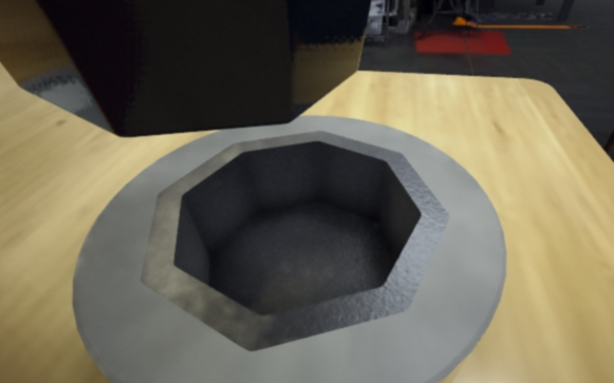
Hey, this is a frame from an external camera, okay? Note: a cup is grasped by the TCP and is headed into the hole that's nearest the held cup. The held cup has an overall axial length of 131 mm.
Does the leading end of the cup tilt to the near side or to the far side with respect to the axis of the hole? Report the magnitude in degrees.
5° to the far side
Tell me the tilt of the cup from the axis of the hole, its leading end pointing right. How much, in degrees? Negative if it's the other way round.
-4
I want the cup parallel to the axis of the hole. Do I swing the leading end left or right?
Right
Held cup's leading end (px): (208, 55)
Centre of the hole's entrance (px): (297, 204)
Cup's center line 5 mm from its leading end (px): (201, 24)
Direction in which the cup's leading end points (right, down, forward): [-0.07, 0.68, 0.73]
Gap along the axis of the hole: 38.2 mm
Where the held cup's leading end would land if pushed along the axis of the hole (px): (249, 209)
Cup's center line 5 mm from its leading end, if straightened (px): (199, 24)
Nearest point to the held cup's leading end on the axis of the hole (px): (278, 51)
